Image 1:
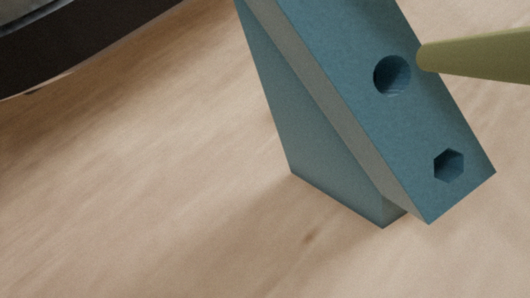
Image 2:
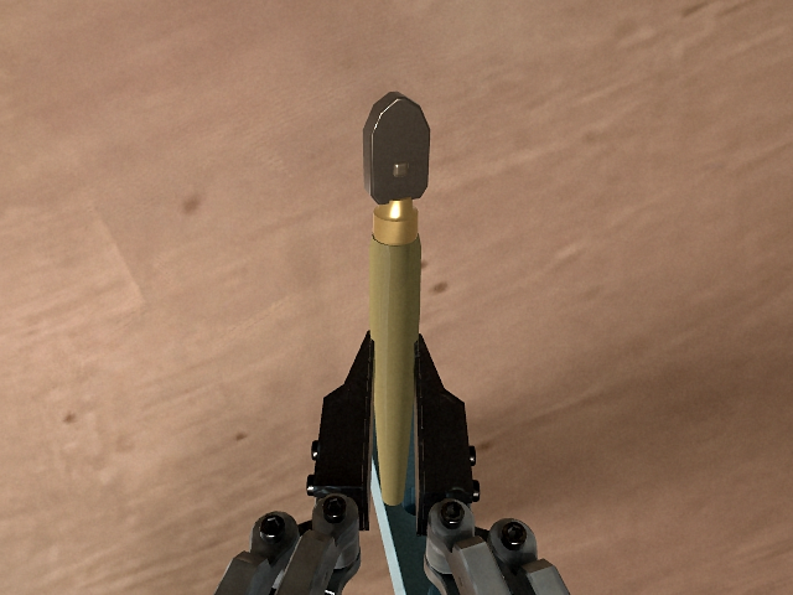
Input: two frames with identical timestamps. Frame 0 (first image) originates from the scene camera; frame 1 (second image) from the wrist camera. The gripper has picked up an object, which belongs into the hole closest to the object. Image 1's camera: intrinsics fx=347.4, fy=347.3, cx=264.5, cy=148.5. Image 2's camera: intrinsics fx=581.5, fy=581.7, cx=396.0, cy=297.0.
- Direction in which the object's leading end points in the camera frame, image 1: [-0.16, -0.25, 0.96]
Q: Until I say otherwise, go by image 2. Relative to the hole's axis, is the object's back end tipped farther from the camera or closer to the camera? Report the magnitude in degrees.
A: 3.9 degrees farther
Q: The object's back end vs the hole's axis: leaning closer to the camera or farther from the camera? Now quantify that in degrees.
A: 3.9 degrees farther
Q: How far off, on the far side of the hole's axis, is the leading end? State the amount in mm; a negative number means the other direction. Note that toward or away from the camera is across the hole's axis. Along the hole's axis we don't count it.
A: -2
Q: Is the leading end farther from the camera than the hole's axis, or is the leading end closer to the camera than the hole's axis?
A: Closer
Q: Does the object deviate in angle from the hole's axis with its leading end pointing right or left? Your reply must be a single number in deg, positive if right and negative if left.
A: -0.8
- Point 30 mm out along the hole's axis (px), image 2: [419, 454]
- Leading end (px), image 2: [392, 496]
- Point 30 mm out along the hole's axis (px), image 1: [455, 72]
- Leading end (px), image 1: [428, 56]
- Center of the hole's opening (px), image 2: [417, 500]
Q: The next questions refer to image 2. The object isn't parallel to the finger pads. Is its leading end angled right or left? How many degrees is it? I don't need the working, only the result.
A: 0.3 degrees right
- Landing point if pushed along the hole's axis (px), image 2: [393, 504]
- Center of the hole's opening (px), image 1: [392, 75]
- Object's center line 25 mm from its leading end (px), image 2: [393, 452]
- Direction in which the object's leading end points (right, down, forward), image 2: [-0.01, 0.82, 0.57]
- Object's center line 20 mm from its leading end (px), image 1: [477, 56]
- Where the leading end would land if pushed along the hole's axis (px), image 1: [417, 58]
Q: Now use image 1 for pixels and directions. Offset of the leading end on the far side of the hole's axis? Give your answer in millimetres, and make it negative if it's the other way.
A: +9
